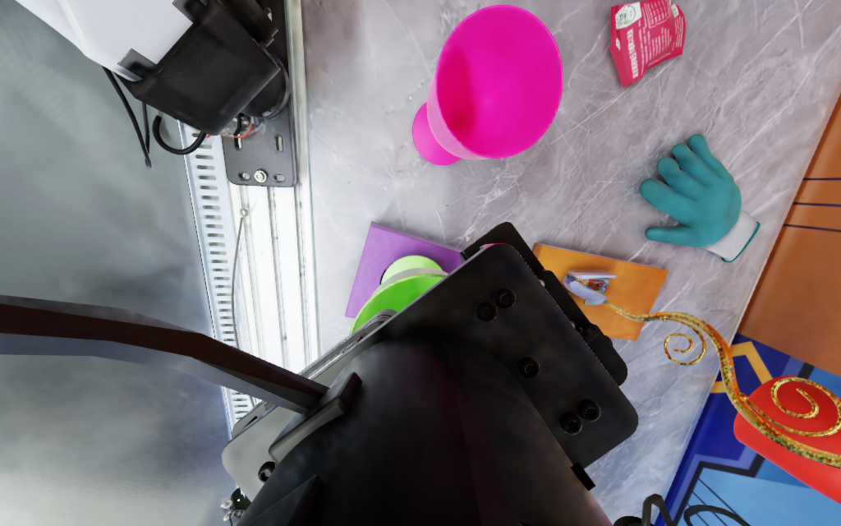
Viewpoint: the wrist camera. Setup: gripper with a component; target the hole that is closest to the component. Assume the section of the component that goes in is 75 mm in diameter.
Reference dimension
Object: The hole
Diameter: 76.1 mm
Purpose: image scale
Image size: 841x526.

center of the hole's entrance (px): (410, 286)
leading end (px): (414, 288)
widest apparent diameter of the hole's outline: 61 px
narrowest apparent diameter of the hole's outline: 57 px
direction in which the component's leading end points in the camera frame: [-0.06, -0.11, 0.99]
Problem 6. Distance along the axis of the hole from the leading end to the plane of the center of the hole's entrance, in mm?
Can't tell exactly from this far: probably 3 to 38 mm. A closer look would settle it.
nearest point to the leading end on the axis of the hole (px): (413, 296)
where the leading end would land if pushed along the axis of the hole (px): (411, 278)
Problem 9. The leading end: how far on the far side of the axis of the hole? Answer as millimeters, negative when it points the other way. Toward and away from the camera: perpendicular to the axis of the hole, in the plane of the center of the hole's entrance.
-8.9
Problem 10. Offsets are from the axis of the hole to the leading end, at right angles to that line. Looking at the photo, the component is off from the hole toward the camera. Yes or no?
Yes
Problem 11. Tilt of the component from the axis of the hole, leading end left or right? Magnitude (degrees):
right, 1°
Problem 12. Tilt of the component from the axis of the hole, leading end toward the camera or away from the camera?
away
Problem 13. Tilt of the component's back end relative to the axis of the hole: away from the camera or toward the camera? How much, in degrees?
toward, 11°
